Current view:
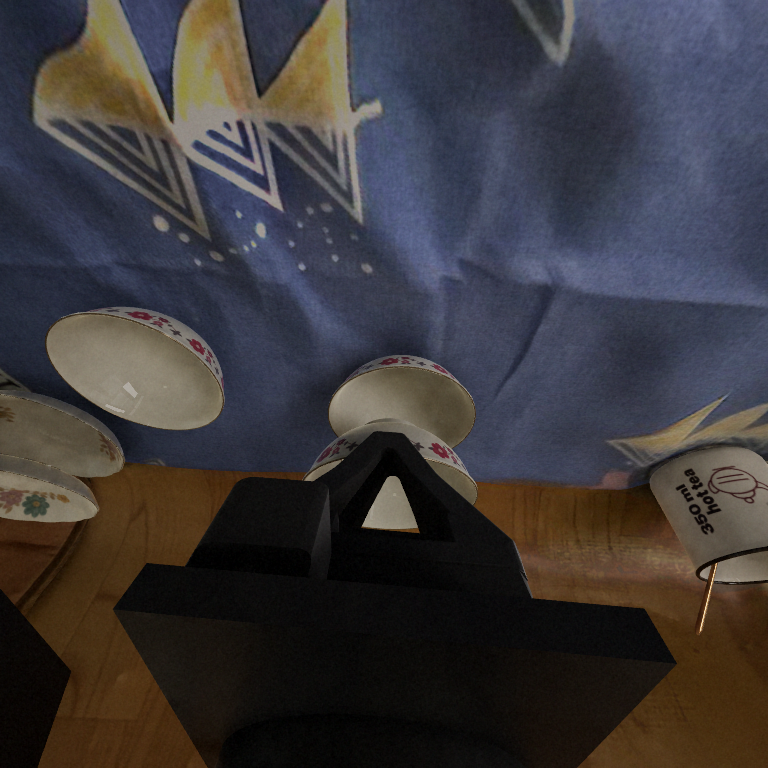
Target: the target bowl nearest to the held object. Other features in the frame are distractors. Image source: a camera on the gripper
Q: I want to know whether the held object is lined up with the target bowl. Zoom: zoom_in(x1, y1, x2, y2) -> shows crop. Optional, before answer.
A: zoom_in(230, 310, 500, 580)
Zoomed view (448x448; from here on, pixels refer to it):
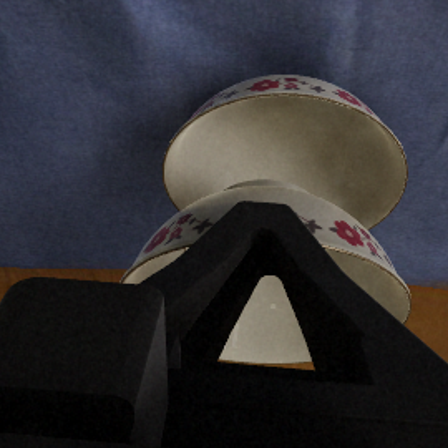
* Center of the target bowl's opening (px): [283, 184]
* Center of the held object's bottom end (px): [265, 211]
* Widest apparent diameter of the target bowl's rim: 235 px
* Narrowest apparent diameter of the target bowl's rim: 151 px
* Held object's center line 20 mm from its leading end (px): [264, 261]
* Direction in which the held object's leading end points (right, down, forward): [0.03, -0.74, 0.67]
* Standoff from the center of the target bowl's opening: 12.2 mm
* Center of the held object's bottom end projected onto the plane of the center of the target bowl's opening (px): [266, 184]
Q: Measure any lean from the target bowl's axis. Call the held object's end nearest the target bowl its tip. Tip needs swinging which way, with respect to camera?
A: Away from the camera.
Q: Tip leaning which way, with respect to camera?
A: Toward the camera.
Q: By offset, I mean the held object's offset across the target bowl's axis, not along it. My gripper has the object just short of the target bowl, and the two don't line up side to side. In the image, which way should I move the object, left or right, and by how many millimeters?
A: Right, 6.5 mm
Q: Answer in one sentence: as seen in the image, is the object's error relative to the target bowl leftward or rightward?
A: Its error is leftward.
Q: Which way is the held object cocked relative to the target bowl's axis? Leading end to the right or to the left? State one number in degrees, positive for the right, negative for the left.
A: 0
